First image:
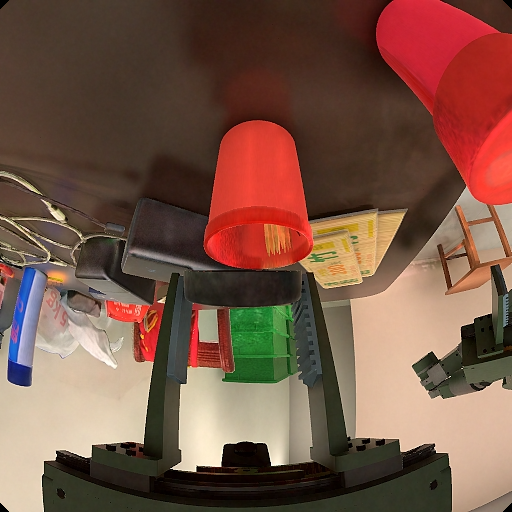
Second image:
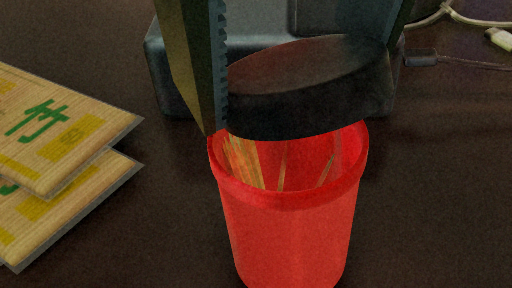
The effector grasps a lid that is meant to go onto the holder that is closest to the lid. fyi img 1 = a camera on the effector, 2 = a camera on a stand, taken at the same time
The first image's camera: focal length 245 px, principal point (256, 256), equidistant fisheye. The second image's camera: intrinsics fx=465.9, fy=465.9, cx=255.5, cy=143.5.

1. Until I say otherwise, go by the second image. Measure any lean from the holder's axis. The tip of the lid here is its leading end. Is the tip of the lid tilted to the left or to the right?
The tip is tilted to the right.

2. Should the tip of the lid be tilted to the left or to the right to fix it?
The tip should be tilted to the left.

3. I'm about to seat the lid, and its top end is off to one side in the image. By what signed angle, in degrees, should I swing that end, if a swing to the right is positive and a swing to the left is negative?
11.4°

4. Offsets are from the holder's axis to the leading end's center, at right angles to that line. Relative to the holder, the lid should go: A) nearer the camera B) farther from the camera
A

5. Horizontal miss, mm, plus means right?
5.6 mm

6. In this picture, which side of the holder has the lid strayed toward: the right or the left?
It has strayed toward the right.

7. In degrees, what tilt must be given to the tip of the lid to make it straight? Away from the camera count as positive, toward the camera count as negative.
+17.4°

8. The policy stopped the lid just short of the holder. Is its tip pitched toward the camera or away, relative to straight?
Its tip is pitched toward the camera.
